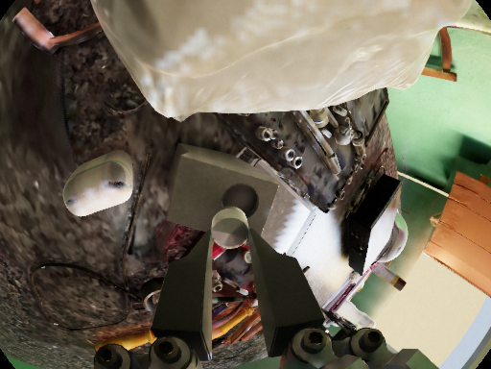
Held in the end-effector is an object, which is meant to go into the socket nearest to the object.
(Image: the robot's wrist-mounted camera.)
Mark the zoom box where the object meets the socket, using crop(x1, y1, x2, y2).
crop(180, 150, 280, 250)
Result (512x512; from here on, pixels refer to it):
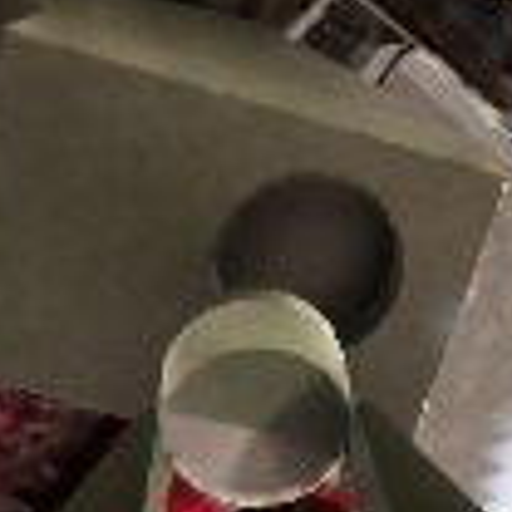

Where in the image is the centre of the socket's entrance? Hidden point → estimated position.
(308, 267)

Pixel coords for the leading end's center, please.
(252, 367)

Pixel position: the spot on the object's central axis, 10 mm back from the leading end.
(256, 416)

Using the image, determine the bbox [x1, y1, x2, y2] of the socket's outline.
[212, 174, 403, 355]

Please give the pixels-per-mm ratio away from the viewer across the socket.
8.0

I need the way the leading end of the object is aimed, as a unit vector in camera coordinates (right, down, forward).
[-0.10, -0.30, 0.95]

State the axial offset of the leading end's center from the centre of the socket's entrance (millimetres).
18.5

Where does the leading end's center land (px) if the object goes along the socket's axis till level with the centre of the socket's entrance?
(251, 305)

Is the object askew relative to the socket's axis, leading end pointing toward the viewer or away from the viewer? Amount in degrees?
4° toward

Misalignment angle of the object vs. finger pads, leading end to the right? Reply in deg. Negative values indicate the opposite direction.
0

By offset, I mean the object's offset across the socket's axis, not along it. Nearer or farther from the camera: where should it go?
nearer

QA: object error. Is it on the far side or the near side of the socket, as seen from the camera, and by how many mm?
Far side, 4.0 mm
